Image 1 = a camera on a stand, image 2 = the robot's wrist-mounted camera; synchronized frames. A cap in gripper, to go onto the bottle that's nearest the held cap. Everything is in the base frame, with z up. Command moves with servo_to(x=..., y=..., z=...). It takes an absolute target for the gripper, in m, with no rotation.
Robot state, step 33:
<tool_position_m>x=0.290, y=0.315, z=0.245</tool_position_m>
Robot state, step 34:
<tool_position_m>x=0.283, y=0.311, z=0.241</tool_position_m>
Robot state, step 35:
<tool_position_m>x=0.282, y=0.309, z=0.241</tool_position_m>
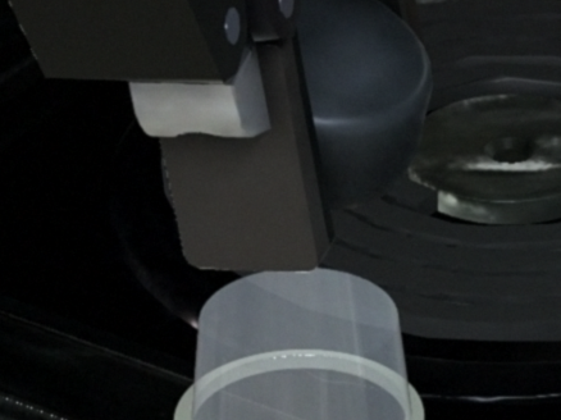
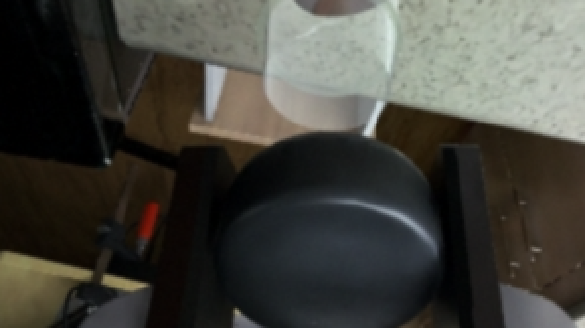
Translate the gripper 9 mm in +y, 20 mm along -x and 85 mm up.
servo_to(x=0.262, y=0.318, z=0.326)
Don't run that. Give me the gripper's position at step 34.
x=0.283, y=0.311, z=0.241
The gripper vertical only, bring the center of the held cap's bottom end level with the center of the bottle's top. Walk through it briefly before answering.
Now at x=0.282, y=0.309, z=0.241
Move by x=0.000, y=0.000, z=-0.035
x: 0.282 + 0.000 = 0.282
y: 0.309 + 0.000 = 0.309
z: 0.241 - 0.035 = 0.206
Answer: servo_to(x=0.282, y=0.309, z=0.206)
